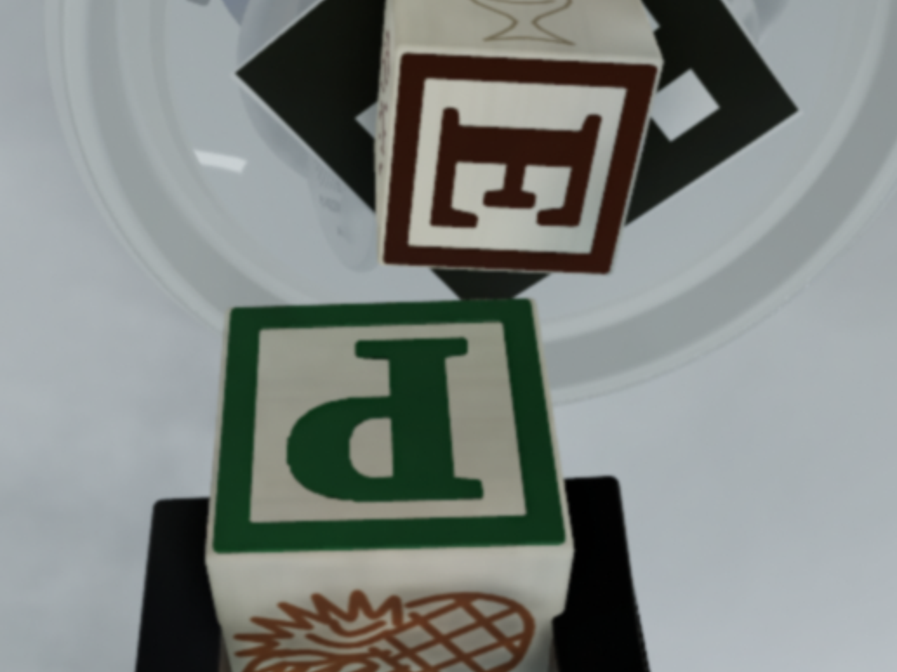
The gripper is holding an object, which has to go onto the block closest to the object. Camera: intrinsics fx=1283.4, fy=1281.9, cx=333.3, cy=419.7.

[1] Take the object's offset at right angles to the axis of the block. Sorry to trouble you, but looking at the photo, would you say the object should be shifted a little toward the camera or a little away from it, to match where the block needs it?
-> toward
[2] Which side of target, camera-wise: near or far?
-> Far.
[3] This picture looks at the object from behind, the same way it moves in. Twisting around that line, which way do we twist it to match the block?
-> Clockwise.
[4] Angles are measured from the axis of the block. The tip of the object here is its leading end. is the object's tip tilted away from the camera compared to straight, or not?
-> no
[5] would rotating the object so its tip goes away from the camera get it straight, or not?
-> yes
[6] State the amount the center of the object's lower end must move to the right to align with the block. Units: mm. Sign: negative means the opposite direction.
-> +16.4
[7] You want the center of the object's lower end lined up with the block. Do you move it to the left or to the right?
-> Right
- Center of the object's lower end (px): [382, 401]
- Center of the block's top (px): [512, 171]
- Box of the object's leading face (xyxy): [223, 292, 537, 494]
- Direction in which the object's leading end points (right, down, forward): [0.00, -0.75, 0.66]
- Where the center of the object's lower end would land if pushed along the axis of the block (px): [377, 228]
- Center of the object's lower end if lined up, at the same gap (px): [541, 342]
